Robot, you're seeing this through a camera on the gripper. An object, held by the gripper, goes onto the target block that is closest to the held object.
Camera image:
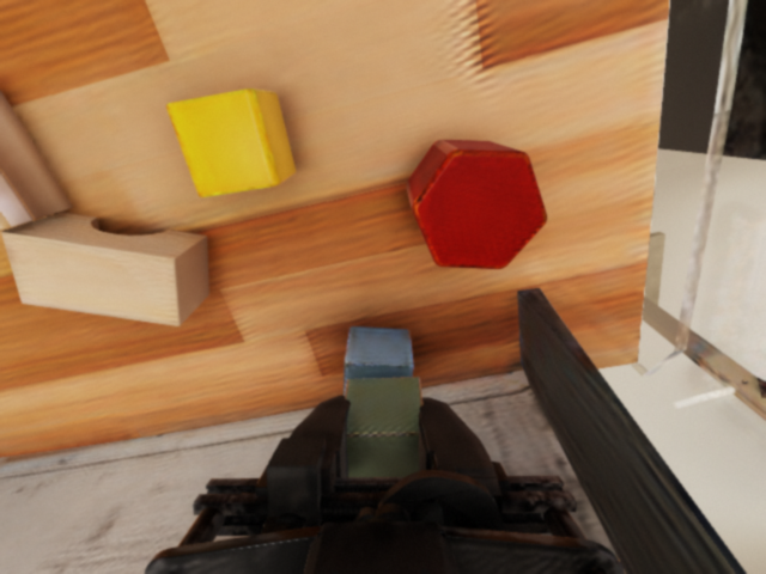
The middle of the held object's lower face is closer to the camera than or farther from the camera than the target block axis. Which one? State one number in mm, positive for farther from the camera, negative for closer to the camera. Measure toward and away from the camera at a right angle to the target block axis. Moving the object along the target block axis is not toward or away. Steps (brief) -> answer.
Leading end at (385, 404), target block at (377, 391)
Gap along the axis ≈ 5.3 mm
Pushed straight on, it lands at (385, 395)
Its miss has a component of 3.6 px farther from the camera
Scale that way ≈ 1.77 px/mm
Offset = 3.6 / 1.77 = 2.0 mm
Answer: +2.0
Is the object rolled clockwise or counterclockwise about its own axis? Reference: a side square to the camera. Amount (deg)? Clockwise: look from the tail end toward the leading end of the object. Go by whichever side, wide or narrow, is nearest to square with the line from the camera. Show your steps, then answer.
Across its leading end, its midline runs from (350, 405) to (420, 403)
Square to the camera, that would run from (350, 403) to (420, 405)
So it's rolled about 4° counterclockwise
Answer: Counterclockwise, 4°
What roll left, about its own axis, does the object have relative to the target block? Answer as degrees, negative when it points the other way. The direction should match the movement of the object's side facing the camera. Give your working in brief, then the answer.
Across its leading end, its midline runs from (350, 405) to (420, 403)
Matched to the target block, that would run from (350, 402) to (420, 406)
So it's rolled about 7° left
Answer: +7
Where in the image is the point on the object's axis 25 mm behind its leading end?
(384, 453)
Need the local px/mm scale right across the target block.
2.3
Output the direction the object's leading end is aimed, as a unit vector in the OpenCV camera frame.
[0.02, -0.43, 0.90]
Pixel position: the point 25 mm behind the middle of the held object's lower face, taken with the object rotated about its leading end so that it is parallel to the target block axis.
(384, 453)
